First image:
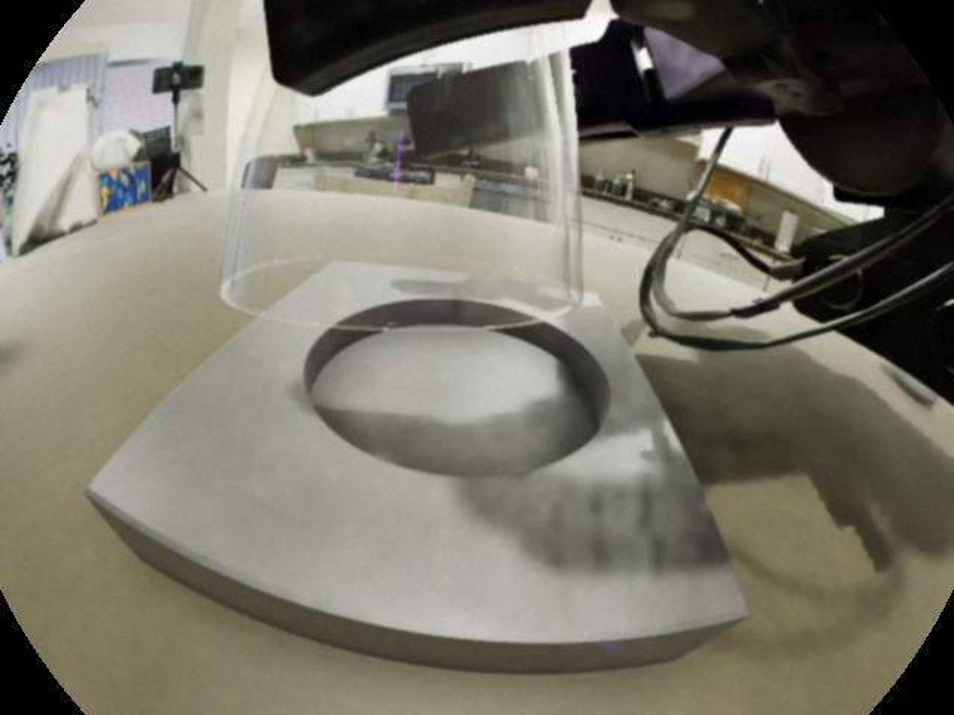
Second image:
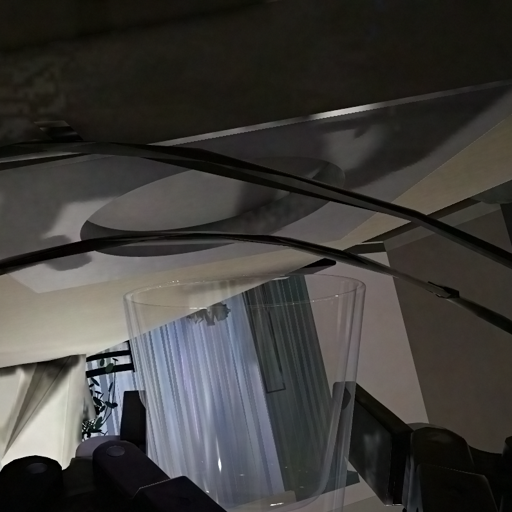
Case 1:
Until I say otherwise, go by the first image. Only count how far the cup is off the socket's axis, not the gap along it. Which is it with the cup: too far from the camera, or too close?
Too close to the camera, 5 mm.

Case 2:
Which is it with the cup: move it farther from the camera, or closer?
Move it farther from the camera, 5 mm.

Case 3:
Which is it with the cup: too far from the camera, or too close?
Too close to the camera, 5 mm.

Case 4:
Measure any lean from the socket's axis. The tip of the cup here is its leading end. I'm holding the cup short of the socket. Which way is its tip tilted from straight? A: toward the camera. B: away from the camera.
A

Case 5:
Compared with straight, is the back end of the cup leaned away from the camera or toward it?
Away from the camera

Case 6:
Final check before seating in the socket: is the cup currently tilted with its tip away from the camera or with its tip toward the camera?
It is tilted with its tip 9° toward the camera.

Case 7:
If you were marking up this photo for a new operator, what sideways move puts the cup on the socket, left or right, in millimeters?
Right, 15 mm

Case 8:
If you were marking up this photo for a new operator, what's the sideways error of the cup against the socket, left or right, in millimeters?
Left, 15 mm
